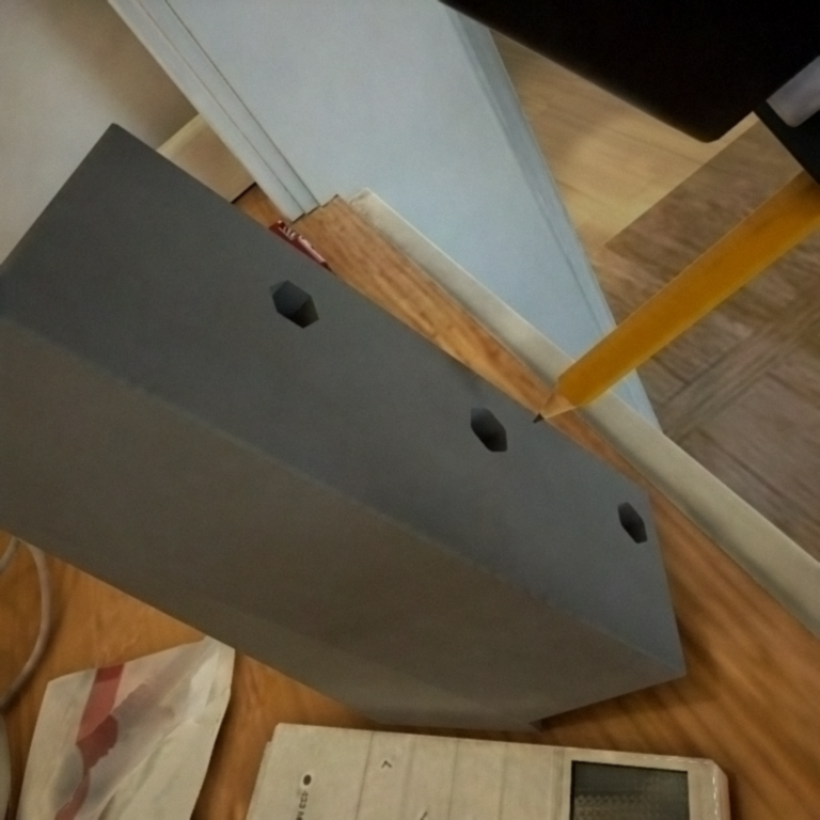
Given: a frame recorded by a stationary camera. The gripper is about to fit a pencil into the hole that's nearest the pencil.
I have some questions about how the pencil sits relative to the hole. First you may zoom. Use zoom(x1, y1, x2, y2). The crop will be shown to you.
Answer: zoom(420, 240, 730, 550)
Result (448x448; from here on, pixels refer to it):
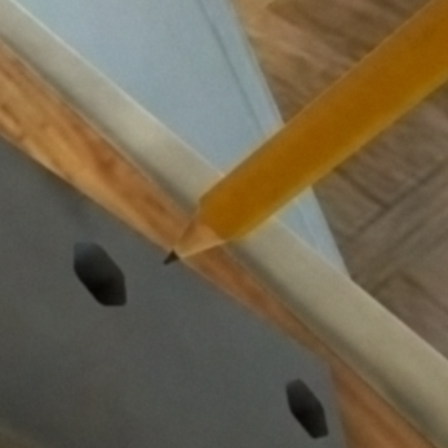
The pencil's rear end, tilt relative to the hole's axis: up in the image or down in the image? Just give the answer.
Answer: Up
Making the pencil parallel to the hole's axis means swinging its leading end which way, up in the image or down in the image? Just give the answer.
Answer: Up
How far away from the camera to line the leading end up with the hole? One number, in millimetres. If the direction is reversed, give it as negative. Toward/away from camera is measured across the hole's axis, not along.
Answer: -0.5
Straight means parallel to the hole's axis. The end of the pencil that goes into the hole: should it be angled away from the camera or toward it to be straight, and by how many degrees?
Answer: Toward the camera, 6°
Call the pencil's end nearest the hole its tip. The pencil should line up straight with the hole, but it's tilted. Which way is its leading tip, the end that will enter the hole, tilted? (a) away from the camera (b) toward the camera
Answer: a
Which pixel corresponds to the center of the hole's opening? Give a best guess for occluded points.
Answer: (100, 273)
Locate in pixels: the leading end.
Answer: (164, 263)
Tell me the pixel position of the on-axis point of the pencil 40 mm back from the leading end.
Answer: (382, 86)
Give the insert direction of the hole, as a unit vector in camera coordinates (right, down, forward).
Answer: [-0.65, 0.49, 0.58]
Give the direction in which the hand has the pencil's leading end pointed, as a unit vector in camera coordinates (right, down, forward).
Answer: [-0.53, 0.54, 0.66]
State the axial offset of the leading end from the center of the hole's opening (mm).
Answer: 9.8 mm
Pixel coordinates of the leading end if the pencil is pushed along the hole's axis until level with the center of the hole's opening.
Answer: (115, 294)
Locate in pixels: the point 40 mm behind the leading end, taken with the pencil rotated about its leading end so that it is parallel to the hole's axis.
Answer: (411, 105)
